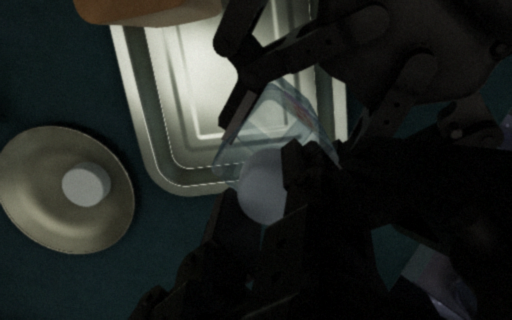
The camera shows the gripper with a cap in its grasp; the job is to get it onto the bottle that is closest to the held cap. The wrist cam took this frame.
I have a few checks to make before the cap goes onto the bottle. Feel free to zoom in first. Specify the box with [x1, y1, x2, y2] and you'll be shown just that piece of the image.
[210, 80, 370, 240]
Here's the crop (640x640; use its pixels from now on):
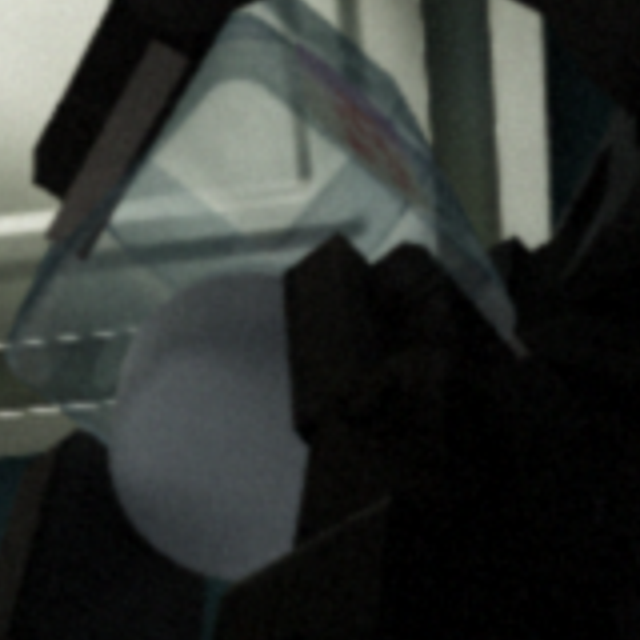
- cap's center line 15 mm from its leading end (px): (251, 462)
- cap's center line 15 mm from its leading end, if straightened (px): (252, 454)
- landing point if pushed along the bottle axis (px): (252, 353)
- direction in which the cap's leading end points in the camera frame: [0.05, -0.39, 0.92]
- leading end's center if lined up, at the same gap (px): (254, 396)
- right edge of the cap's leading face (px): (388, 396)
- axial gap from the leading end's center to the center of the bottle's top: 13 mm
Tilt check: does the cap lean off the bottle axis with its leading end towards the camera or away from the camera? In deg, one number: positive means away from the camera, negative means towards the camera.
-3
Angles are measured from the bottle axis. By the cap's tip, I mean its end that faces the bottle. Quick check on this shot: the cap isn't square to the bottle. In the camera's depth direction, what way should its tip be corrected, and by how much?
Away from the camera, 3°
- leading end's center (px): (252, 395)
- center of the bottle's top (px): (254, 354)
